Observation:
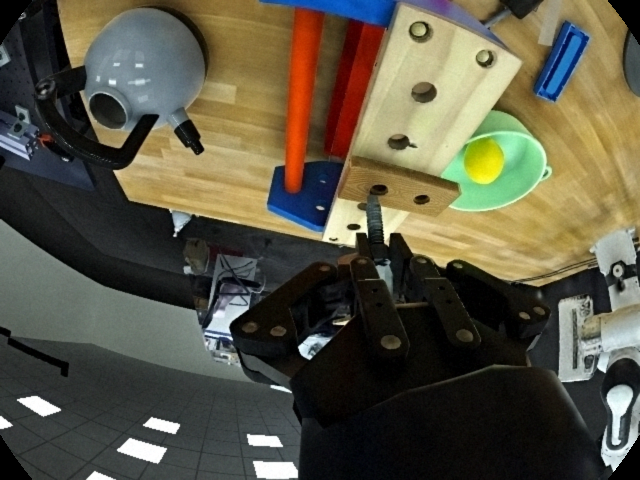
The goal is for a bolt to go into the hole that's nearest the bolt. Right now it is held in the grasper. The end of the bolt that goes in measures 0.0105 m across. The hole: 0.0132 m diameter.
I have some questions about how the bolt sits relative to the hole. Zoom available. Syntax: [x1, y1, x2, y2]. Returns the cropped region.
[310, 180, 410, 280]
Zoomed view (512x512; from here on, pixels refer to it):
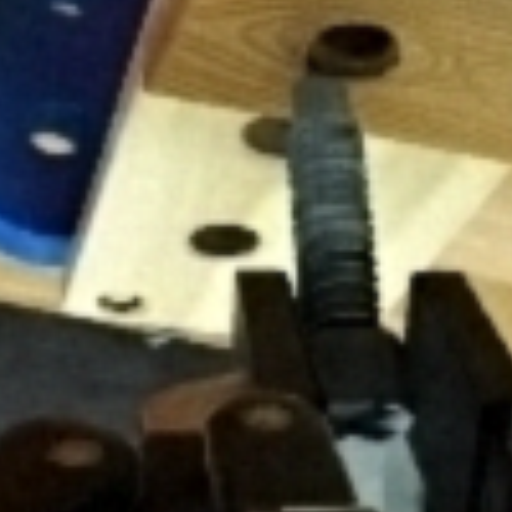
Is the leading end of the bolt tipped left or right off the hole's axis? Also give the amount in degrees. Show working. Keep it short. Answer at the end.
Leading end at [319, 88]
50 mm back along its center line: [346, 411]
If it were straight, that would be at [324, 413]
The difference has a component of 22.1 px right
At about 7.75 px/mm, that's 22.1 / 7.75 = 2.9 mm
Its back end leans asin(2.9 / 50) = 3° that way, so its leading end points left
Final answer: Left, 3°
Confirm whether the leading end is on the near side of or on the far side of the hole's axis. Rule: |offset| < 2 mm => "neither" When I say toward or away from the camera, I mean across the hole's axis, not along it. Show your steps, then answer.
Leading end at [319, 88], hole at [353, 53]
Gap along the axis ≈ 1.9 mm
Pushed straight in, it lands at [318, 77]
Its miss has a component of 23.1 px to the far side
Scale that way ≈ 3.99 px/mm
Offset = 23.1 / 3.99 = 5.8 mm
Final answer: Far side
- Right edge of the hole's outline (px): [400, 52]
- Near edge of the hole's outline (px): [353, 25]
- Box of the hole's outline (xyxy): [307, 25, 399, 79]
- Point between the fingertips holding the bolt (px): [344, 342]
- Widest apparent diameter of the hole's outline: 92 px
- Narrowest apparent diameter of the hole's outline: 54 px
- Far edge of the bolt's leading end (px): [320, 104]
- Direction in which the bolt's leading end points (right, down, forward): [0.02, -0.90, 0.44]
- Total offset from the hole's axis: 7.8 mm
